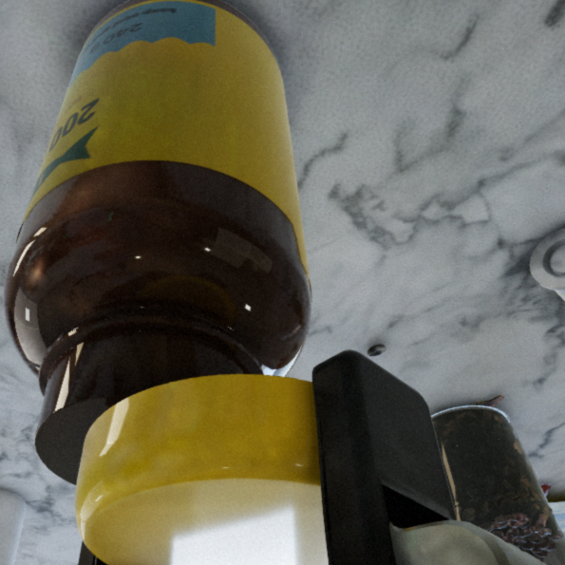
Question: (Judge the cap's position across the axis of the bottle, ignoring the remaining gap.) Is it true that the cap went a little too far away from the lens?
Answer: No

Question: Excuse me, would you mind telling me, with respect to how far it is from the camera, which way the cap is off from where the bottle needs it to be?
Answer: Too near the camera

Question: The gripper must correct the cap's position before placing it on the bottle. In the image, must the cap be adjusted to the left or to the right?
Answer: To the left

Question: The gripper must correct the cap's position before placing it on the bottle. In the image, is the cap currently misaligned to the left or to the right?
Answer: To the right
